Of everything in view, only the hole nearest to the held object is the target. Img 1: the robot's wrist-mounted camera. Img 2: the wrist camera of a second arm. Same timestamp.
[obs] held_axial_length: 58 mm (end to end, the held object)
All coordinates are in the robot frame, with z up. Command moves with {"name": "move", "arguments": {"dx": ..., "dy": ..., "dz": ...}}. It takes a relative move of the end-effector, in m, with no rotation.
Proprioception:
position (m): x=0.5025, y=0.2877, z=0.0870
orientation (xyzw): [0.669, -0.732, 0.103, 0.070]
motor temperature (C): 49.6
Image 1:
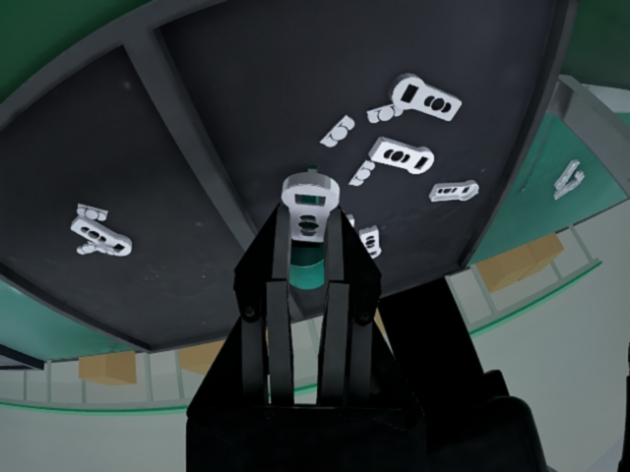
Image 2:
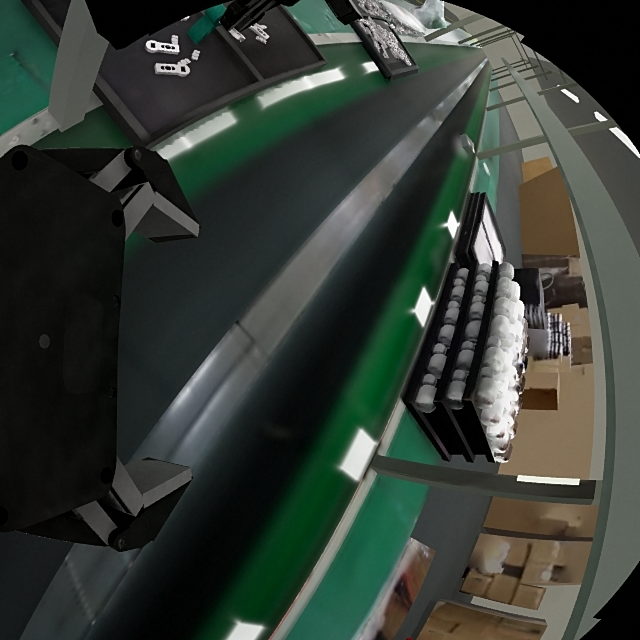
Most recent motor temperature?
49.6 C

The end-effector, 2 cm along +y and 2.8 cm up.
{"name": "move", "arguments": {"dx": 0.0000, "dy": 0.0200, "dz": 0.0280}}
